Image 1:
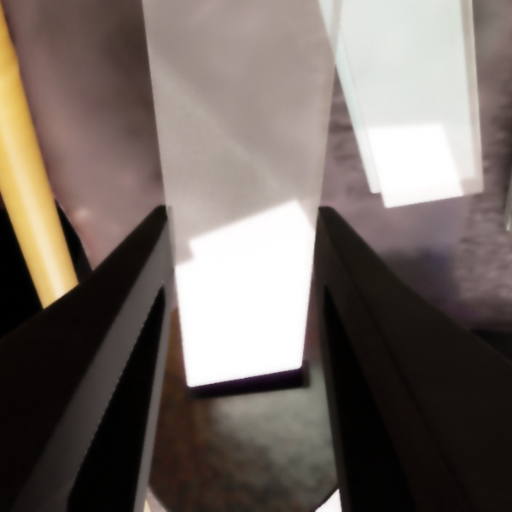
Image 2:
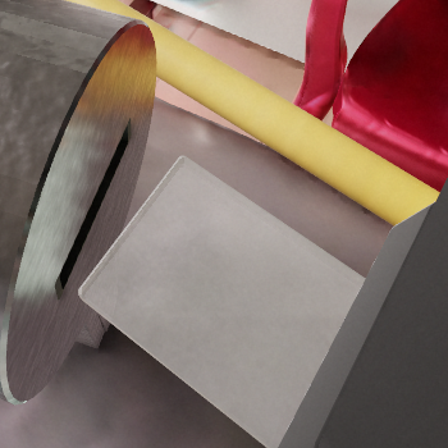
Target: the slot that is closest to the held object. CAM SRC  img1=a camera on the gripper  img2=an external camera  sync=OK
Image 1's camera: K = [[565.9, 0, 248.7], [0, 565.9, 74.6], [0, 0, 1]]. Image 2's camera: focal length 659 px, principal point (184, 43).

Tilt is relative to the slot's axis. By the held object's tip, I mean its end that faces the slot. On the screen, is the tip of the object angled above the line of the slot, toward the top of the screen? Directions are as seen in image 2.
Yes

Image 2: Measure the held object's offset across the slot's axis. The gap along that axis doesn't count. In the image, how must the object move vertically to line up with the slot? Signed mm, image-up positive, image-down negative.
+2 mm

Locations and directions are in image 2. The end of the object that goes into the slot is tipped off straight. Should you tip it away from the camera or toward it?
toward

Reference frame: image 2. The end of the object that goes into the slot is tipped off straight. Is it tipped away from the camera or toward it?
away
